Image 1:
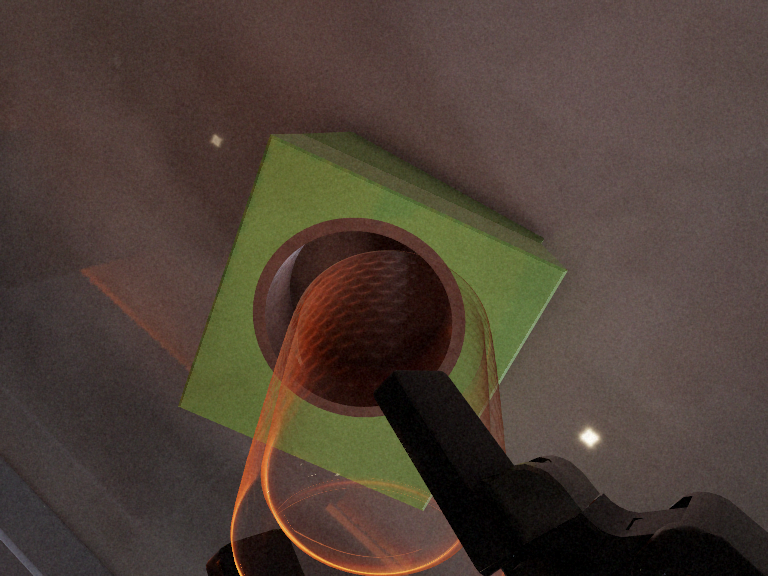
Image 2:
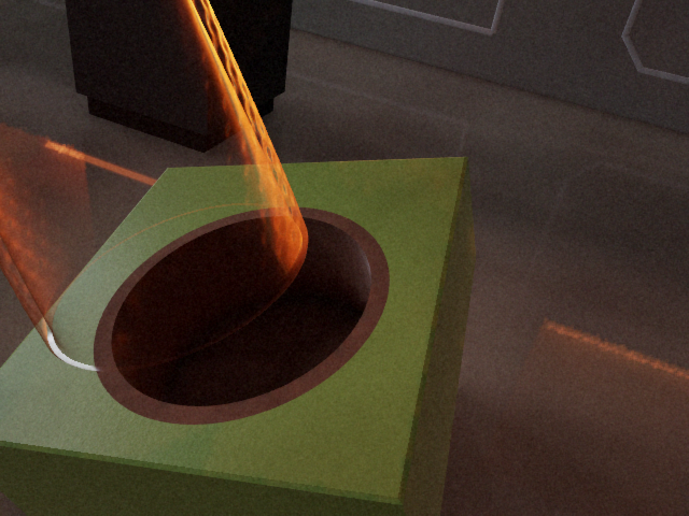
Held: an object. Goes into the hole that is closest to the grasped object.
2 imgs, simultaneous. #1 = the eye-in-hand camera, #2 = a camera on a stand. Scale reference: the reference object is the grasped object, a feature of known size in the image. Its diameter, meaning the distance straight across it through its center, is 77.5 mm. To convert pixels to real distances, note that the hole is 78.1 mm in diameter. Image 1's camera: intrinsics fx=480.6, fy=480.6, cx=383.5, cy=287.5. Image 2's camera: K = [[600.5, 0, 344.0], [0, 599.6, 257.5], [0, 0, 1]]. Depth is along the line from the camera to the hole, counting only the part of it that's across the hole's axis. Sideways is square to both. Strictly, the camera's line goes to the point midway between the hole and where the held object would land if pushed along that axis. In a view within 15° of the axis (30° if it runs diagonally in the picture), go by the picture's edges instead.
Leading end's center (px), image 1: (390, 343)
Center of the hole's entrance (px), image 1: (357, 324)
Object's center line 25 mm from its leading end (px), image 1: (386, 380)
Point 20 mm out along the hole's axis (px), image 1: (349, 344)
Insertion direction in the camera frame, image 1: [0.09, -0.31, 0.95]
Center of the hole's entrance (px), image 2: (240, 295)
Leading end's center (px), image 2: (179, 273)
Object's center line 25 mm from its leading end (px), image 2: (142, 198)
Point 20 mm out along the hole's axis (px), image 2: (218, 243)
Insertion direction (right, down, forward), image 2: [0.20, 0.76, 0.63]
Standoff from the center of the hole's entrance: 11.6 mm
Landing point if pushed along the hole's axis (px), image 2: (193, 302)
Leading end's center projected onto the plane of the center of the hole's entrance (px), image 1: (392, 331)
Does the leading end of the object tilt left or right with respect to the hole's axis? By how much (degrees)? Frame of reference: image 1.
Left, 3°
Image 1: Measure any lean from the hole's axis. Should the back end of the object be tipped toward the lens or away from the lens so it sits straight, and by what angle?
Toward the lens, 5°
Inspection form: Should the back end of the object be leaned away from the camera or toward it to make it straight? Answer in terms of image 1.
The back end should be leaned 5° toward the camera.
